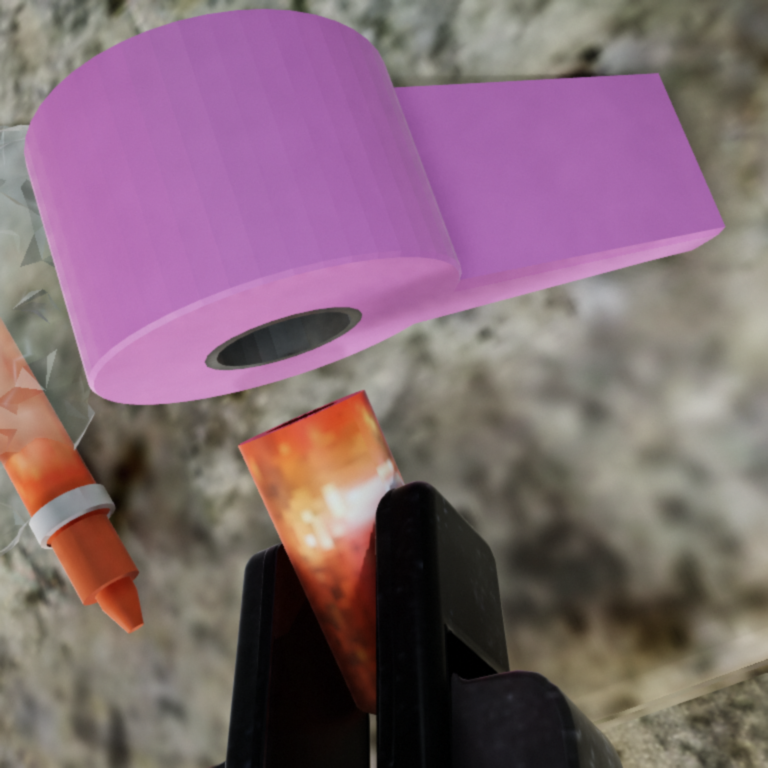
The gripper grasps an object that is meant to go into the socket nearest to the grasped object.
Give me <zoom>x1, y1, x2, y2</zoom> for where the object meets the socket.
<zoom>110, 210, 500, 600</zoom>
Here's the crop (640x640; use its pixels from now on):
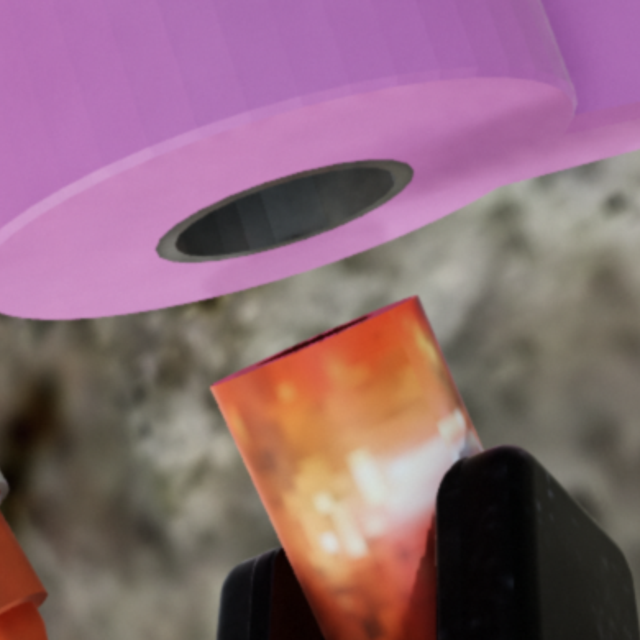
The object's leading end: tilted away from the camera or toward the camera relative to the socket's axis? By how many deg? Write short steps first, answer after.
If it were straight, the object would be seen about 82° from end-on
It's seen about 92° from end-on
Its rear end leans 92 - 82 = 10° away from the camera, so its leading end points toward the camera
Answer: 10 deg toward
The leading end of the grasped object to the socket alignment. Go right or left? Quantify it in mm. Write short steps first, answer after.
Leading end at [314, 340], socket at [287, 214]
Gap along the axis ≈ 11.4 mm
Pushed straight in, it lands at [273, 213]
Its miss has a component of 13.4 px left
Scale that way ≈ 11.78 px/mm
Offset = 13.4 / 11.78 = 1.1 mm
Answer: 1.1 mm right
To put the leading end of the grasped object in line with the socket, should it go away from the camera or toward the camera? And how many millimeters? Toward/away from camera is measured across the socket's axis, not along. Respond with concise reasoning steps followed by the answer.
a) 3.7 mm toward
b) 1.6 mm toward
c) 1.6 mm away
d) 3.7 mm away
Leading end at [314, 340], socket at [287, 214]
Gap along the axis ≈ 11.4 mm
Pushed straight in, it lands at [273, 213]
Its miss has a component of 4.6 px toward the camera
Scale that way ≈ 2.91 px/mm
Offset = 4.6 / 2.91 = 1.6 mm
Answer: c
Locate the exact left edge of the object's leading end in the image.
[209, 386]
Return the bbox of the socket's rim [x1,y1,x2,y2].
[174, 167, 396, 256]
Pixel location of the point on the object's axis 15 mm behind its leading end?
[387, 503]
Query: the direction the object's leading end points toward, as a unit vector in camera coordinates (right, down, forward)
[-0.40, -0.92, -0.04]
